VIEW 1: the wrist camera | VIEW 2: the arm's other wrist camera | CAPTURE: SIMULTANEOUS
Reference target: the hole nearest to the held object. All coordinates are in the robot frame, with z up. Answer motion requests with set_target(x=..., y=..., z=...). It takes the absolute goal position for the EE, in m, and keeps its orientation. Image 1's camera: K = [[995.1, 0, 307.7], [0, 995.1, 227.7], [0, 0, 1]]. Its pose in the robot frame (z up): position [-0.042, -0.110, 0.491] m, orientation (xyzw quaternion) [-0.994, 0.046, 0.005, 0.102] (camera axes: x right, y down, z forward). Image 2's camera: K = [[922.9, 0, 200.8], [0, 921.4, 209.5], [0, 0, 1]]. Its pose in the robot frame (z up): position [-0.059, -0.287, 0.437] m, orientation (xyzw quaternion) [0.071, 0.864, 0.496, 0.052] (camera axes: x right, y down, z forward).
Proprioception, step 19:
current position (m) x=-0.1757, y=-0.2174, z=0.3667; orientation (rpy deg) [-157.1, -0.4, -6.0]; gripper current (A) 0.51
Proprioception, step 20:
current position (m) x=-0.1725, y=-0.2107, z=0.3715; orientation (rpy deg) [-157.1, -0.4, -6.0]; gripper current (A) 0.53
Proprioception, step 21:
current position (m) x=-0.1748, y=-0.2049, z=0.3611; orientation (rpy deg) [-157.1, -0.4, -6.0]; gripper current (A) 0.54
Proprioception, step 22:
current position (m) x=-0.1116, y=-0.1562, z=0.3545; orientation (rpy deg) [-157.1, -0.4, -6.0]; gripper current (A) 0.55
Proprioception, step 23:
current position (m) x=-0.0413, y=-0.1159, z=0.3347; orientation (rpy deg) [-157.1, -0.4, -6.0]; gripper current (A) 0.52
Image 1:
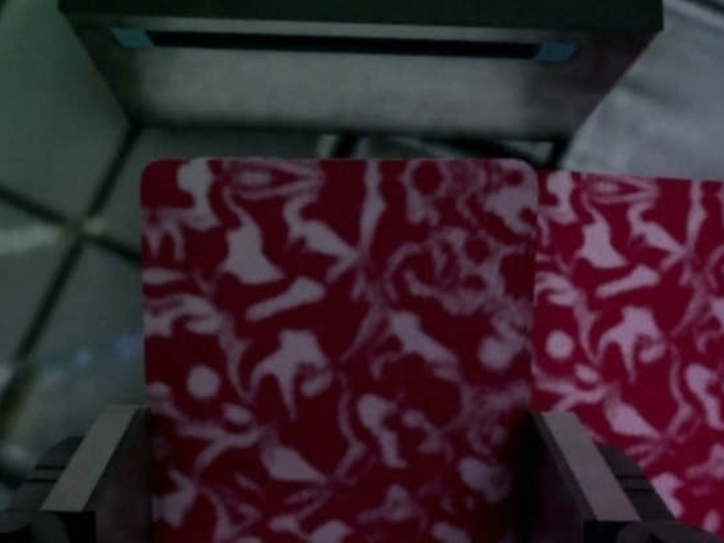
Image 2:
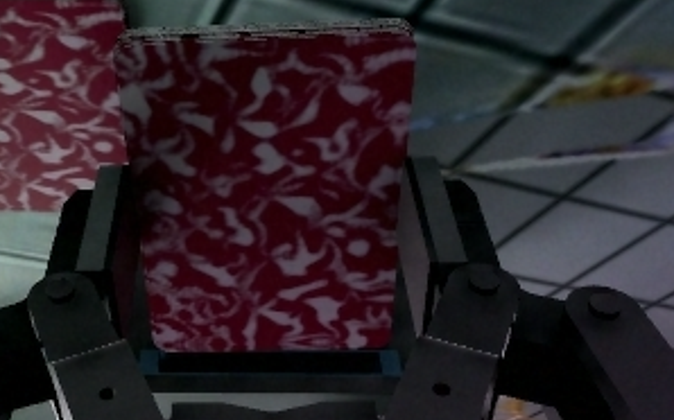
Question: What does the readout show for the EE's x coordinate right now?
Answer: -0.0413 m

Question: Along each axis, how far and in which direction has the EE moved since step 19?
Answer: x=0.1344, y=0.1015, z=-0.0320
